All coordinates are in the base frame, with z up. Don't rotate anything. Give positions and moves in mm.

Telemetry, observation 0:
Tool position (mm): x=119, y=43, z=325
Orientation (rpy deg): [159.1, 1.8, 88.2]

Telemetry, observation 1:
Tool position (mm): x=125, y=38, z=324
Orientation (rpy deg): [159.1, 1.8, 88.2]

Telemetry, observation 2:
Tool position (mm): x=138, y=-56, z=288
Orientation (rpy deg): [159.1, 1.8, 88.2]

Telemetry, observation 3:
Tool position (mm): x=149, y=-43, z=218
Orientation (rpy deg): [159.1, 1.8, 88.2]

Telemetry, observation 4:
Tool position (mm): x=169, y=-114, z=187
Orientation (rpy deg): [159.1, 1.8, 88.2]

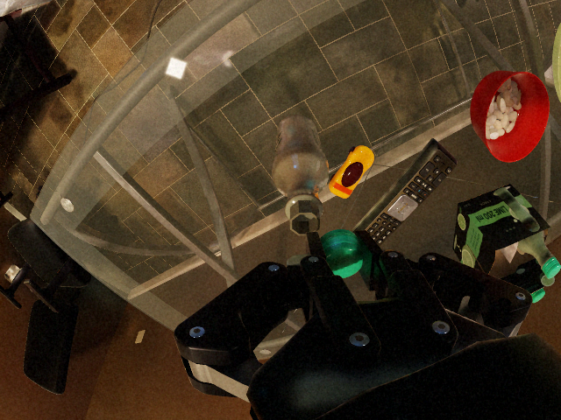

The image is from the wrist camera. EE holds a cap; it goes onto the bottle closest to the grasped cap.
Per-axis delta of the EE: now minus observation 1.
x=44, y=-152, z=-137
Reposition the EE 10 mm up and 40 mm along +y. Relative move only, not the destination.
x=0, y=40, z=10
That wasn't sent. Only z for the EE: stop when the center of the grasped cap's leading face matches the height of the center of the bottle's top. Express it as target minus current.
x=0, y=0, z=-18
